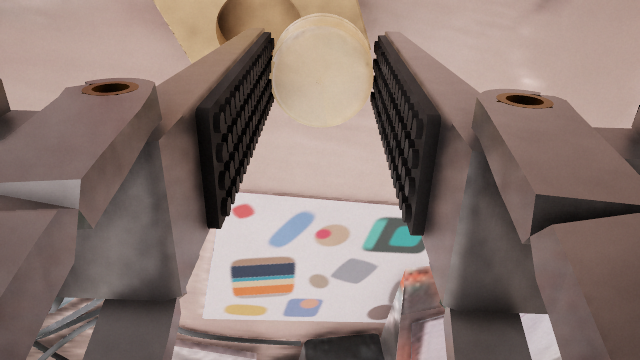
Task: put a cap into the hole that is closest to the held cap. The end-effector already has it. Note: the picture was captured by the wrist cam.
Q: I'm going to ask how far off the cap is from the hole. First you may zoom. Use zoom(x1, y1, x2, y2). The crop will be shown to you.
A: zoom(190, 0, 470, 280)
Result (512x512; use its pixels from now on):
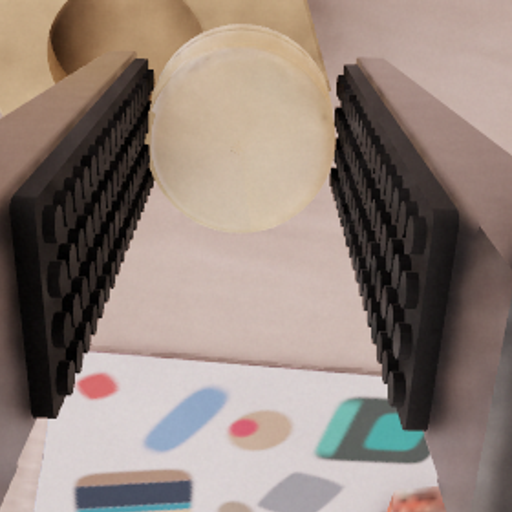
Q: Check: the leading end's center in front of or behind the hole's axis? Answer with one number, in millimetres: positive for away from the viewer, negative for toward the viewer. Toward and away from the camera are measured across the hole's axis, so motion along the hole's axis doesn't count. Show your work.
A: Leading end at (241, 117), hole at (128, 58)
Gap along the axis ≈ 29.7 mm
Pushed straight in, it lands at (222, 38)
Its miss has a component of 6.2 px toward the viewer
Scale that way ≈ 4.91 px/mm
Offset = 6.2 / 4.91 = 1.3 mm
Answer: -1.3
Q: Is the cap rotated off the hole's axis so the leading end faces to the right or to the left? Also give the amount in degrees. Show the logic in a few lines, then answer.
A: Leading end at (241, 117)
10 mm back along its center line: (240, 134)
If it were straight, that would be at (249, 149)
The difference has a component of 7.1 px to the left
At about 6.28 px/mm, that's 7.1 / 6.28 = 1.1 mm
Its back end leans asin(1.1 / 10) = 6° that way, so its leading end points to the right
Answer: 6° right
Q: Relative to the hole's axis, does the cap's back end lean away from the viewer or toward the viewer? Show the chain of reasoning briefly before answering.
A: If it were straight, the cap would be seen about 31° from end-on
It's seen about 15° from end-on
Its back end leans 31 - 15 = 16° toward the viewer, so its leading end points away from the viewer
Answer: Toward
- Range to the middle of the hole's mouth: 16.8 cm
